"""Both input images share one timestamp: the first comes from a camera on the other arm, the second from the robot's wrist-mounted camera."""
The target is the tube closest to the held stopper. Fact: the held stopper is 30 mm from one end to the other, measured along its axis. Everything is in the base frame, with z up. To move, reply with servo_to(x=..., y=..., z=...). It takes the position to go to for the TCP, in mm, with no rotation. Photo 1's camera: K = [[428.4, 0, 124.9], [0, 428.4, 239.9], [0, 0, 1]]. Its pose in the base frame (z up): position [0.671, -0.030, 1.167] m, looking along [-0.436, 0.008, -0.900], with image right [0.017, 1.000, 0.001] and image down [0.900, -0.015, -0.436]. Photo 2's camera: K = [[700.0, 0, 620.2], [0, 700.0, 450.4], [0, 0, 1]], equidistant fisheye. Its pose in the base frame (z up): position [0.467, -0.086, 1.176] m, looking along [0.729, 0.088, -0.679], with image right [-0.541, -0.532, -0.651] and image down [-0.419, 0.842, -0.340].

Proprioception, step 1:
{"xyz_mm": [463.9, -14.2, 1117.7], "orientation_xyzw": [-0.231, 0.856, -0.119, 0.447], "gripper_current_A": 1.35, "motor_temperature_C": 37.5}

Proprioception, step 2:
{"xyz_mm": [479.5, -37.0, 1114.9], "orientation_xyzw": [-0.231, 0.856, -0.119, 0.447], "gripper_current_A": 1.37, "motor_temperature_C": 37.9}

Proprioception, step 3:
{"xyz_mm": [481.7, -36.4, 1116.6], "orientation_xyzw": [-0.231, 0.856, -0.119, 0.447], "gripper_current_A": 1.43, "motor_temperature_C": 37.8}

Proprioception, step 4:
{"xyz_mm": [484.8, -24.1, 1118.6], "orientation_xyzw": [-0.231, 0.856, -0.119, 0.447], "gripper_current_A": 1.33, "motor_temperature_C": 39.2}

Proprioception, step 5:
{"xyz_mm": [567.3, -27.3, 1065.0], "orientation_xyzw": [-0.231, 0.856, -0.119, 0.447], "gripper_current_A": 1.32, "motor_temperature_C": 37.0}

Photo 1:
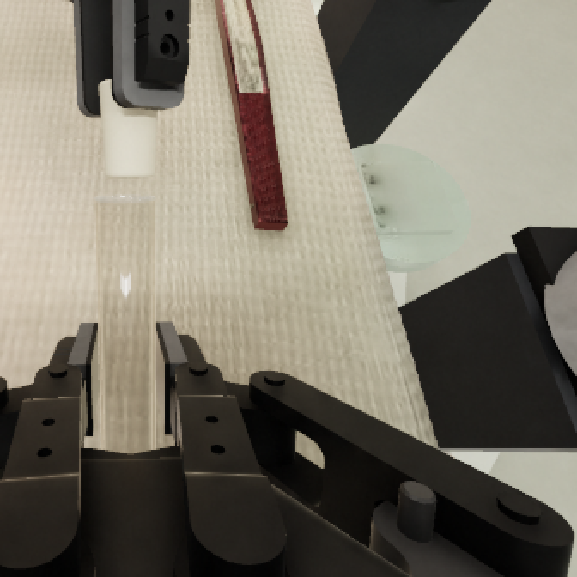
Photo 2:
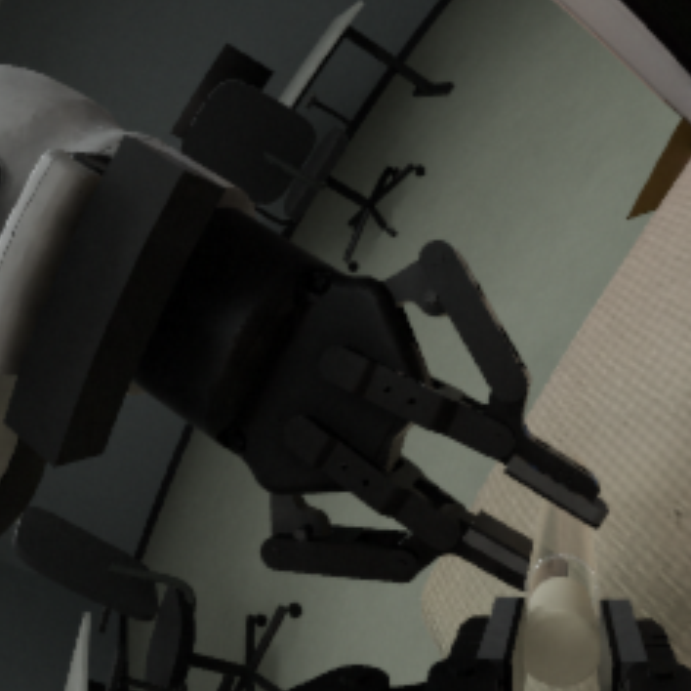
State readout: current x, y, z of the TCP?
[567.3, -27.3, 1065.0]
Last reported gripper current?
1.32 A
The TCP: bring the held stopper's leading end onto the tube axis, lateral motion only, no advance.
servo_to(x=567.8, y=-29.1, z=1065.7)
